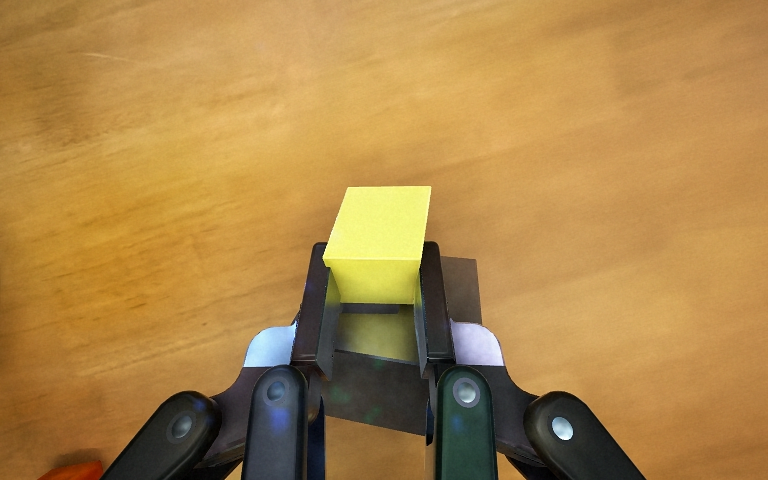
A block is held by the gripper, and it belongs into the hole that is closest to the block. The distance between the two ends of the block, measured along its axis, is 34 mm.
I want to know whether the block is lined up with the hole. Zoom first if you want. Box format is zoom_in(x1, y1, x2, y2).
zoom_in(270, 140, 470, 340)
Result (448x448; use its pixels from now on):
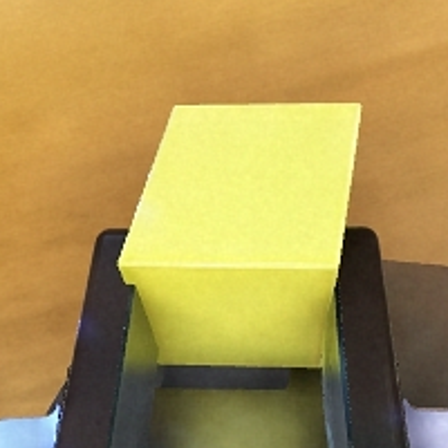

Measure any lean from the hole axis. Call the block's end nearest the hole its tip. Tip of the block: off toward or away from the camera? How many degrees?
Away, 23°

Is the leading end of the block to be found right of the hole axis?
yes

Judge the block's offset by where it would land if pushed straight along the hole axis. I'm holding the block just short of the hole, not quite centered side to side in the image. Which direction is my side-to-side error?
Rightward.

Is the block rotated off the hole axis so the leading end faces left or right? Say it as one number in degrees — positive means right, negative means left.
1

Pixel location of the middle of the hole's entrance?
(219, 327)

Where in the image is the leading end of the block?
(255, 293)

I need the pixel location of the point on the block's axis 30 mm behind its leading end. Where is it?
(249, 192)

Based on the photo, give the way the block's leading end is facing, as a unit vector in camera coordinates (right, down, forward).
[0.03, 0.56, 0.83]

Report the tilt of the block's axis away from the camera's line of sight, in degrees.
28°

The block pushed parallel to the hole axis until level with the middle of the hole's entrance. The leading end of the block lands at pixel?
(256, 324)

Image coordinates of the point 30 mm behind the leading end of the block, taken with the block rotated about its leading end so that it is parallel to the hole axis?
(249, 139)
